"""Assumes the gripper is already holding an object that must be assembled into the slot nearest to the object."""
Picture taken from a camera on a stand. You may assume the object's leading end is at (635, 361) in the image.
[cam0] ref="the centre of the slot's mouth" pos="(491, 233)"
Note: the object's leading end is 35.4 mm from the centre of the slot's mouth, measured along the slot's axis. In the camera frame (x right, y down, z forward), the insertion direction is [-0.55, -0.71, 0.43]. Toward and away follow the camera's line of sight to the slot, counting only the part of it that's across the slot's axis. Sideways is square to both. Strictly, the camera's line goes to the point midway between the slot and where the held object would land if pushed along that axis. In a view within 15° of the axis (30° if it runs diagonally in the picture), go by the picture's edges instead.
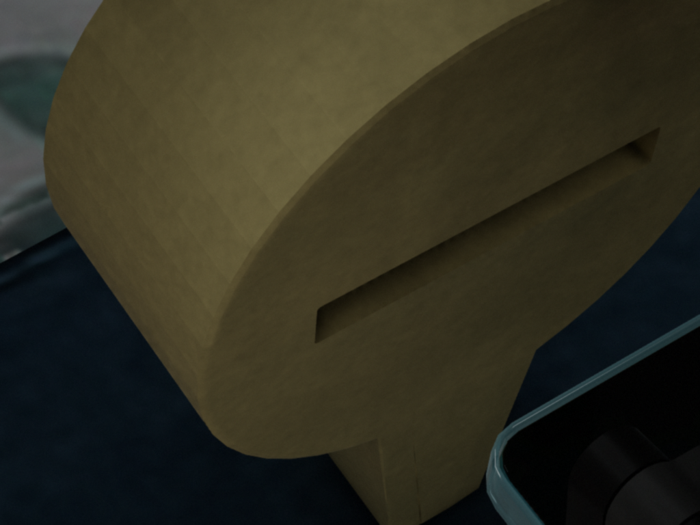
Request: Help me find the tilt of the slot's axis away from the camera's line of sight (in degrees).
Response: 66
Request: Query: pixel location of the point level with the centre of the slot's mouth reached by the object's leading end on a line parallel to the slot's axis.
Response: (522, 225)
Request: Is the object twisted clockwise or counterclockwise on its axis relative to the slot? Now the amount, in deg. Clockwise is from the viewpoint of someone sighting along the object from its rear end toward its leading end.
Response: 1 deg clockwise
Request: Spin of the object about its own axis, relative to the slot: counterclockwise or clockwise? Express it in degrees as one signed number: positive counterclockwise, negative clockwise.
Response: -1
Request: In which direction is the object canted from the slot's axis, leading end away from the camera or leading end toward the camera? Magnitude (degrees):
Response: 1 deg away
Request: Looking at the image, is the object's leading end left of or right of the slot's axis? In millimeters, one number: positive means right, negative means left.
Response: 5
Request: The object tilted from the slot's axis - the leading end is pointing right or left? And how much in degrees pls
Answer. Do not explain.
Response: 1 deg left
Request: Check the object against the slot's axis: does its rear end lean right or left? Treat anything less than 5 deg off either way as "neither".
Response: neither
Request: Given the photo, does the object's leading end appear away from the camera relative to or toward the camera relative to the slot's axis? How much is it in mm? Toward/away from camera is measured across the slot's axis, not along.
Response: 7 mm away
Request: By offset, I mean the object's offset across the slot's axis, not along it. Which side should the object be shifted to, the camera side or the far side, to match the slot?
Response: The camera side, 7 mm.
